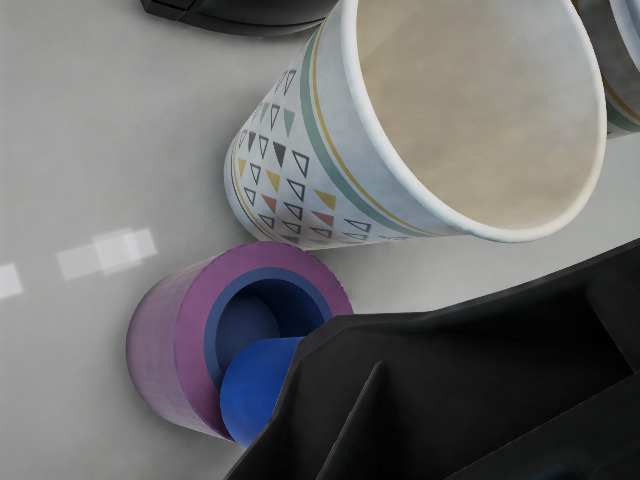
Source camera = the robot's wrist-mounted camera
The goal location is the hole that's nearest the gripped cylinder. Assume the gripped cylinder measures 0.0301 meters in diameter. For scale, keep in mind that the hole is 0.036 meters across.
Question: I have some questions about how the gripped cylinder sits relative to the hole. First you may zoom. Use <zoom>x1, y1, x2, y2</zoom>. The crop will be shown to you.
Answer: <zoom>30, 120, 390, 480</zoom>
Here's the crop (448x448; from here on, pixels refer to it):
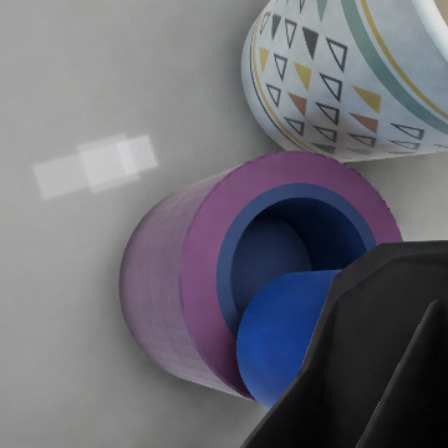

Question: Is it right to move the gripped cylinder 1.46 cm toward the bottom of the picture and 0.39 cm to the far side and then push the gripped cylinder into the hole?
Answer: Not yet. That move goes the wrong way. Tilt the gripped cylinder's tail end 4° to the near side, pivoting on its leading end. Shift the gripped cylinder 1.46 cm toward the top of the picture and 0.39 cm to the far side. Then guide it straight in.
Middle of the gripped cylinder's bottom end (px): (299, 342)
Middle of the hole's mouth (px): (304, 275)
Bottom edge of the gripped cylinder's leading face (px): (295, 415)
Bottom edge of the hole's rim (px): (300, 356)
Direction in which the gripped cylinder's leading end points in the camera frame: [-0.56, 0.15, 0.81]
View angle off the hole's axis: 26°
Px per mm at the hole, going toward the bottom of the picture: 4.4
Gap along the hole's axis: 0.71 cm
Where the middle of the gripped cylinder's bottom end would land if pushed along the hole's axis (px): (285, 340)
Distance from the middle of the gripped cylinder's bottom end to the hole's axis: 1.51 cm
